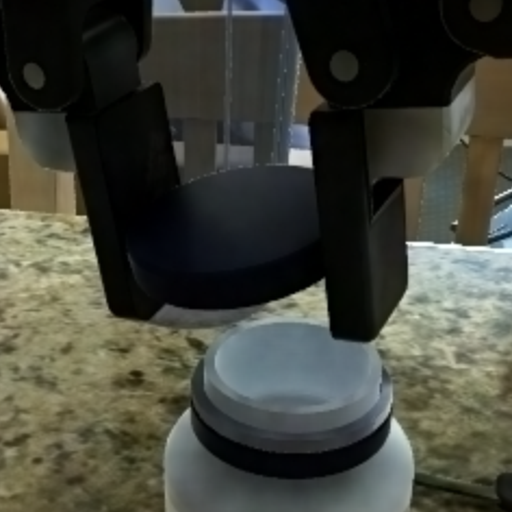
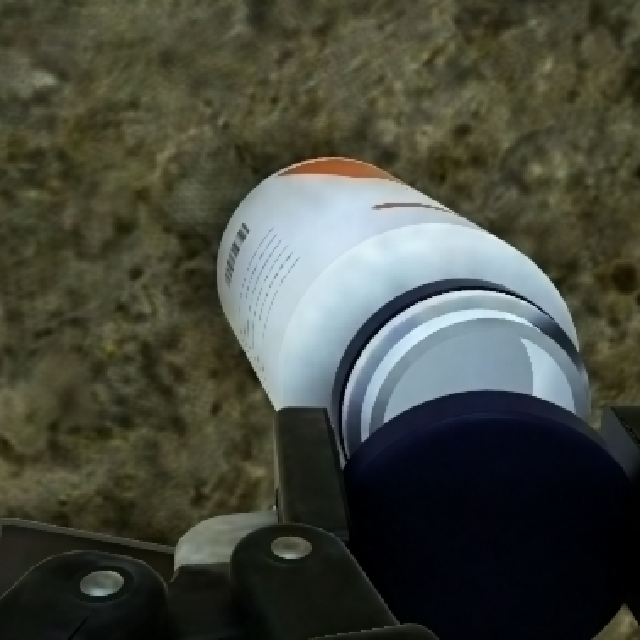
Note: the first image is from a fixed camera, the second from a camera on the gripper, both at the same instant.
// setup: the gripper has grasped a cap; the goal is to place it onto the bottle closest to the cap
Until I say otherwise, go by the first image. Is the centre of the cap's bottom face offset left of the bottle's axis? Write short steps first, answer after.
Leading end at [244, 247], bottle at [292, 361]
Gap along the axis ≈ 22.7 mm
Pushed straight on, it lands at [243, 360]
Its miss has a component of 49.6 px left
Scale that way ≈ 5.39 px/mm
Offset = 49.6 / 5.39 = 9.2 mm
Answer: Yes
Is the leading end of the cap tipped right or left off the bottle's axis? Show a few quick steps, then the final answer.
Leading end at [244, 247]
10 mm back along its center line: [232, 194]
If it were straight, that would be at [244, 192]
The difference has a component of 11.5 px left
At about 6.08 px/mm, that's 11.5 / 6.08 = 1.9 mm
Its tail end leans asin(1.9 / 10) = 11° that way, so its leading end points right
Answer: Right
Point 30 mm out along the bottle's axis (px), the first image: [299, 208]
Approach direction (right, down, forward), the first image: [-0.02, 0.83, 0.56]
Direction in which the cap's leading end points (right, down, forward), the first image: [0.18, 0.78, 0.60]
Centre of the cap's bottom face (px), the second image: [477, 525]
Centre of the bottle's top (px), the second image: [479, 427]
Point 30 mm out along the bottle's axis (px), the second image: [564, 516]
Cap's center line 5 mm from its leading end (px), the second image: [485, 548]
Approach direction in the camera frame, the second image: [-0.14, -0.21, 0.97]
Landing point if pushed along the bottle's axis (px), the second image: [423, 456]
